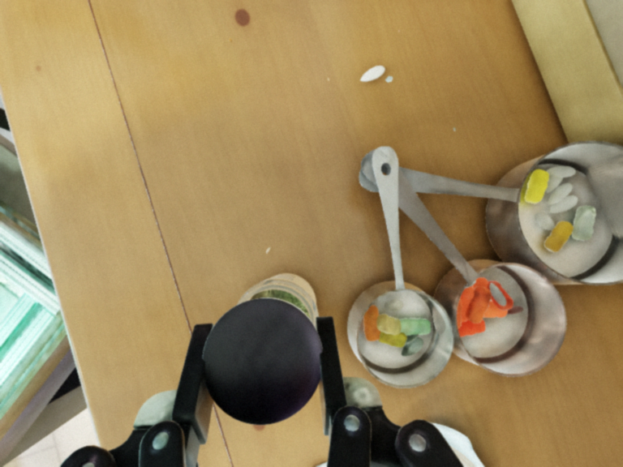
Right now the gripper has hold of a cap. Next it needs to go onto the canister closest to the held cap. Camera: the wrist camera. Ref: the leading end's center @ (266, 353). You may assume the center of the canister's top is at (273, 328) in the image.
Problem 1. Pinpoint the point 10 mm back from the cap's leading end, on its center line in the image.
(263, 358)
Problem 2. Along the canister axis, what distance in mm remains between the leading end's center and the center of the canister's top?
Can't tell exactly when looking along the axis: about 2 to 19 mm. A side view would help.
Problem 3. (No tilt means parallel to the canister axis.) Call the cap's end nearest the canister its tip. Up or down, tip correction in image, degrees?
Up 6°
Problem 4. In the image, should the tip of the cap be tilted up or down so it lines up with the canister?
up
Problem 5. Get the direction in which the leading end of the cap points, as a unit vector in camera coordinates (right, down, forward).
[-0.05, 0.18, 0.98]
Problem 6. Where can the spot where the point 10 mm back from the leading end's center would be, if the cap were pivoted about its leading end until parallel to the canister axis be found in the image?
(262, 361)
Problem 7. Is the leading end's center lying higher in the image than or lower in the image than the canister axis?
Lower
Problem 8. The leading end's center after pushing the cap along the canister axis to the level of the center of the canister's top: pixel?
(270, 344)
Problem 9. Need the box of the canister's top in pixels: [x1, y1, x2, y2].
[230, 285, 315, 372]
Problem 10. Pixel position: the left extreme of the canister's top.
(229, 328)
